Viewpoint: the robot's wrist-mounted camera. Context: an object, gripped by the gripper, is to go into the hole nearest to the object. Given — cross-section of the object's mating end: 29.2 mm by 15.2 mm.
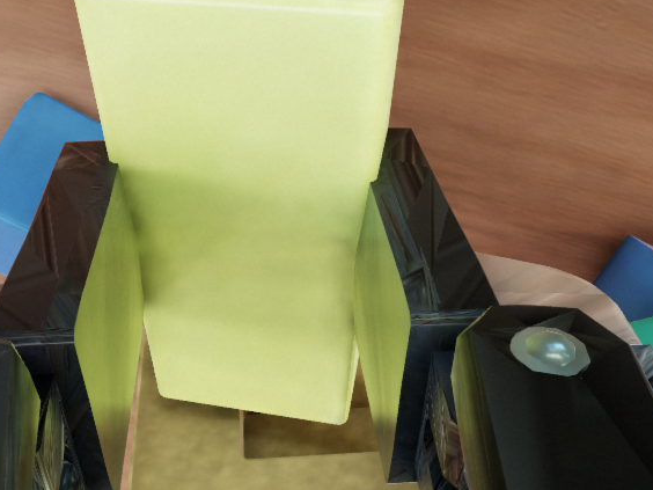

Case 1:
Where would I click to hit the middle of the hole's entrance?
(336, 405)

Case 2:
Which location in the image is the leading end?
(261, 376)

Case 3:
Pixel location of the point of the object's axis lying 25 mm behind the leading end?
(257, 253)

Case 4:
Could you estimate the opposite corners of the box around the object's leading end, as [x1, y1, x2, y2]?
[157, 329, 359, 430]

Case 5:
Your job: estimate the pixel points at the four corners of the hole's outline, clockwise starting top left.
(237, 367), (422, 356), (447, 447), (240, 459)

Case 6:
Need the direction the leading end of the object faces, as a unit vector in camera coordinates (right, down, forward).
[0.02, 0.70, 0.72]

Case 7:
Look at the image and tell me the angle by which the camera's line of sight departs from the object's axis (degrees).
40

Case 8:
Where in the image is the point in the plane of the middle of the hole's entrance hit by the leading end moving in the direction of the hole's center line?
(262, 408)

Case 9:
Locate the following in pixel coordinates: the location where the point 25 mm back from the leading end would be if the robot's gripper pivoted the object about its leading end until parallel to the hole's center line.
(254, 256)

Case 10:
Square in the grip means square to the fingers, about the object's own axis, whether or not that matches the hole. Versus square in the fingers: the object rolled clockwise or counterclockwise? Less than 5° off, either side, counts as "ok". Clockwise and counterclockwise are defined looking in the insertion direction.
clockwise

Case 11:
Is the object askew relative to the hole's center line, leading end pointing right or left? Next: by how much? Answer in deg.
1° left

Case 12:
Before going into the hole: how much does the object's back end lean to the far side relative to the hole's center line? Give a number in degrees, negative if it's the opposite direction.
+1

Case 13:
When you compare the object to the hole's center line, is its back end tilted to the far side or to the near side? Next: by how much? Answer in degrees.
1° to the far side

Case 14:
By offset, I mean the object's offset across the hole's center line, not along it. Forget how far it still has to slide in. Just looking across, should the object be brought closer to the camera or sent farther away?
farther away

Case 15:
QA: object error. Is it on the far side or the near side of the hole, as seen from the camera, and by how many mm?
Near side, 0.9 mm

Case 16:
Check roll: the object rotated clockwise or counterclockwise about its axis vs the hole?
clockwise

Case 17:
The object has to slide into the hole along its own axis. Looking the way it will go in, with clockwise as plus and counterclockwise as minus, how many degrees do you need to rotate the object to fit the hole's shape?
-15°

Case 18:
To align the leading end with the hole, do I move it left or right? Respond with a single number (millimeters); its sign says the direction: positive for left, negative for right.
-12.2

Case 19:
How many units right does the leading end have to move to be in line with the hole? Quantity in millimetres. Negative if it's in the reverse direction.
+12.2
